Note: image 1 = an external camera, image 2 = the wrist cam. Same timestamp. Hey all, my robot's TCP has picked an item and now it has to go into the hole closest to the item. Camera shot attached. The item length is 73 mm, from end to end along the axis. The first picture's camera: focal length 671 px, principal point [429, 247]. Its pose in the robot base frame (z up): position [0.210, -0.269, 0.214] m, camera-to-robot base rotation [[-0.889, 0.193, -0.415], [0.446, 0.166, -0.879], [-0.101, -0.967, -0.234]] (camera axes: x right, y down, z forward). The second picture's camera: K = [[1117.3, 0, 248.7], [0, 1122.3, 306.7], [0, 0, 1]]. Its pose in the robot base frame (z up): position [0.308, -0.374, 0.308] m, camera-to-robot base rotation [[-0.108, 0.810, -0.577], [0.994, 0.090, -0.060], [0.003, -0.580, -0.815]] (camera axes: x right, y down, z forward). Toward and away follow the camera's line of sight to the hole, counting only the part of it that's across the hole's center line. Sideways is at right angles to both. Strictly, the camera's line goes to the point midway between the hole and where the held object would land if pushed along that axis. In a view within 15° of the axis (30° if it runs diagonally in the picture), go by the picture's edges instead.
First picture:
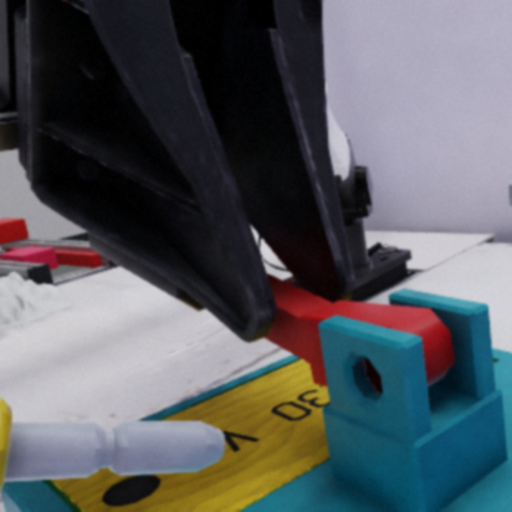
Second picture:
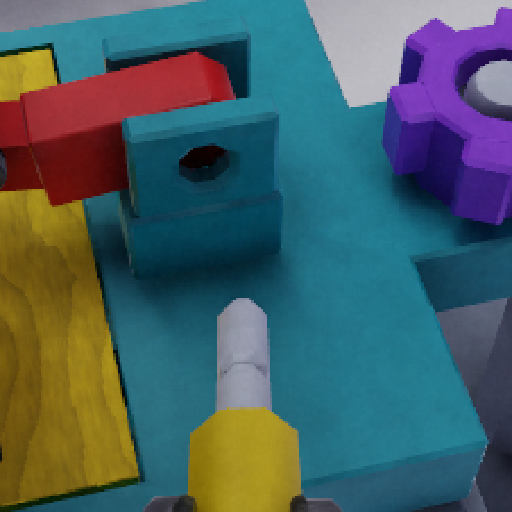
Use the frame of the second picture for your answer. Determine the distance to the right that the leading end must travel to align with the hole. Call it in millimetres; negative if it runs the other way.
0.5
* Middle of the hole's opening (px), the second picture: [206, 168]
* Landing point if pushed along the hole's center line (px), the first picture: [360, 376]
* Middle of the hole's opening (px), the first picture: [363, 380]
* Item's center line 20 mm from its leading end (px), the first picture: [99, 448]
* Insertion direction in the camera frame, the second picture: [-0.23, -0.80, 0.56]
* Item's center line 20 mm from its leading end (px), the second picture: [243, 384]
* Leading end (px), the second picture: [242, 310]
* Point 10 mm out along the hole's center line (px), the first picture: [325, 399]
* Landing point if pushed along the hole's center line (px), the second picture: [202, 166]
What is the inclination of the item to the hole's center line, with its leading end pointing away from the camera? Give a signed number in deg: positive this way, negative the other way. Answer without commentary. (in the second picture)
22
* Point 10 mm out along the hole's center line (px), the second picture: [217, 209]
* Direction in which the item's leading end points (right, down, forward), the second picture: [-0.01, -0.56, 0.83]
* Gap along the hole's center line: 33.1 mm
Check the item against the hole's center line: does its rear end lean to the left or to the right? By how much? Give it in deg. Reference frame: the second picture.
8° left
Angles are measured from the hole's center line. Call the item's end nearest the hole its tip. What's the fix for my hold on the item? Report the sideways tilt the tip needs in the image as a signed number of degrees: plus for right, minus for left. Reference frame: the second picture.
-8°
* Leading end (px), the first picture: [220, 445]
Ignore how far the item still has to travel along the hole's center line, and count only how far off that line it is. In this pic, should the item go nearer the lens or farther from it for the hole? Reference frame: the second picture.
Farther
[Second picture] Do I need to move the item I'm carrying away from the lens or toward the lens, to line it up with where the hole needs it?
I need to move it away from the lens.
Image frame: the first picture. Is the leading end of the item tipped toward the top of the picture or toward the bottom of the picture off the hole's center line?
Down
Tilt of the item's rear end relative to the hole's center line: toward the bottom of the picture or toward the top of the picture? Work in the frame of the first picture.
Up
